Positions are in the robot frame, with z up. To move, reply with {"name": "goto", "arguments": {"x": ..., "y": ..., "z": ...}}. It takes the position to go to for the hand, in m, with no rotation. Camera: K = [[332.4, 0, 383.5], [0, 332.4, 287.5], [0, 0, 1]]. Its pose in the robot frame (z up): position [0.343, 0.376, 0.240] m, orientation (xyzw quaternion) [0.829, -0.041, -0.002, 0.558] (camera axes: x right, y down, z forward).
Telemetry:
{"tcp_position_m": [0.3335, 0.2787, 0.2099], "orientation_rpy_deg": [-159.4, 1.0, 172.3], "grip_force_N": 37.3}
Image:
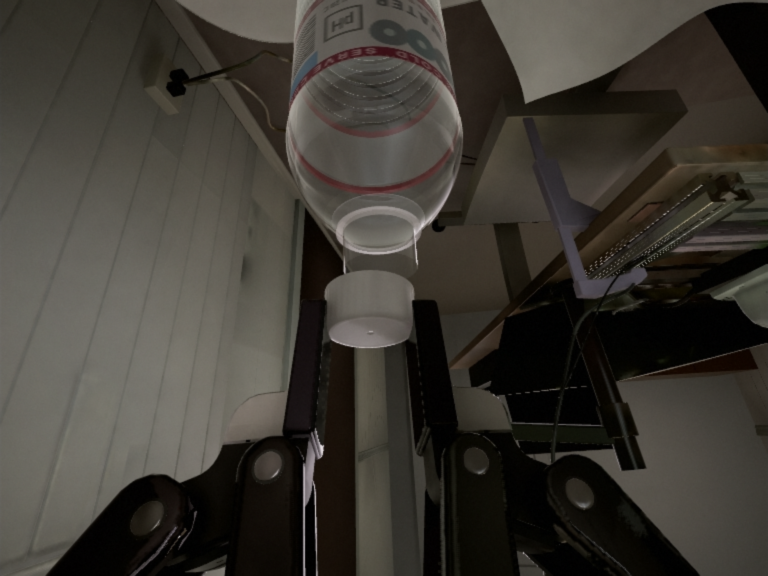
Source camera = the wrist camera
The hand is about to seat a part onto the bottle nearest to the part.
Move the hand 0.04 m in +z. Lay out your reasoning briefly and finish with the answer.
Now at [0.3335, 0.2787, 0.2099]
Move by [0.0000, 0.0000, 0.0400]
x: 0.3335 + 0.0000 = 0.3335
y: 0.2787 + 0.0000 = 0.2787
z: 0.2099 + 0.0400 = 0.2499
Answer: {"name": "goto", "arguments": {"x": 0.3335, "y": 0.2787, "z": 0.2499}}

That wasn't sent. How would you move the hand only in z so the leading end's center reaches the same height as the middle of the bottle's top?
{"name": "goto", "arguments": {"x": 0.3335, "y": 0.2787, "z": 0.1887}}

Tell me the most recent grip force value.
37.3 N
